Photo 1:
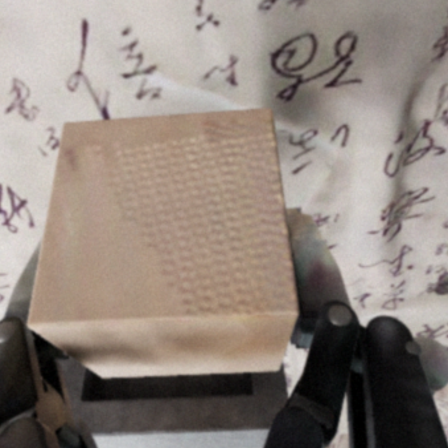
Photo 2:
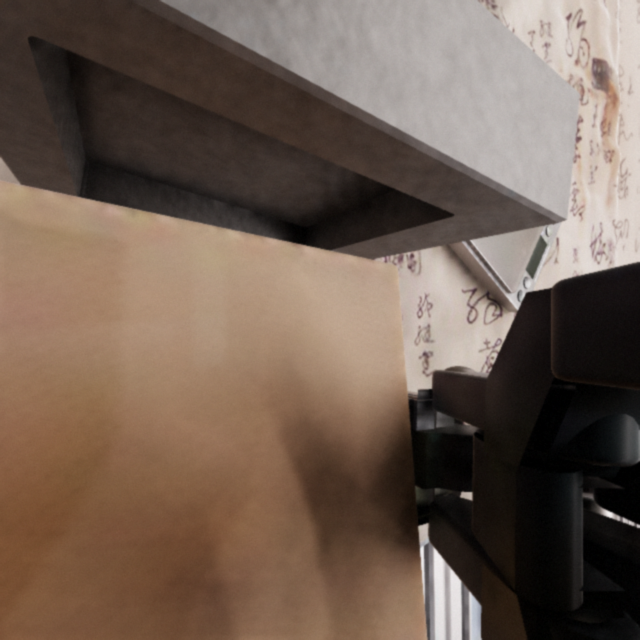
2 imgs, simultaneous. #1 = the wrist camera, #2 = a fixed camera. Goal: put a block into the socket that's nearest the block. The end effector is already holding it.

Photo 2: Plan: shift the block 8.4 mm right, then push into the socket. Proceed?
No. Swing the block's tail end 6° left and 11° away from the camera, pivoting on its leading end. Then make that move, and push it straight in.

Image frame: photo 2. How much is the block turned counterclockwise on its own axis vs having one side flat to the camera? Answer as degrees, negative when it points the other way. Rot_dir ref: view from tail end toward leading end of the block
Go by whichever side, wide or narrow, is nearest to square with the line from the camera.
-11
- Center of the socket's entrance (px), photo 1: (170, 320)
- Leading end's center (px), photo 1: (189, 290)
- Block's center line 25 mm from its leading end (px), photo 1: (180, 261)
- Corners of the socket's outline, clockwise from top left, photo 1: (102, 261), (241, 255), (256, 394), (80, 401)
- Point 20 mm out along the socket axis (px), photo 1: (165, 291)
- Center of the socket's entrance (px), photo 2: (240, 207)
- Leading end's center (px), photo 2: (184, 286)
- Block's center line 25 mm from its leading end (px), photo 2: (179, 416)
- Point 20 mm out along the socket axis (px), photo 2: (226, 301)
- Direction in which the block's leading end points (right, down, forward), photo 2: [-0.03, -0.98, 0.20]
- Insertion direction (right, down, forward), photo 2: [0.13, -0.99, 0.05]
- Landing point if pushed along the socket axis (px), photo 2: (198, 196)
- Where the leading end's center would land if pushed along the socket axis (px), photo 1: (191, 316)
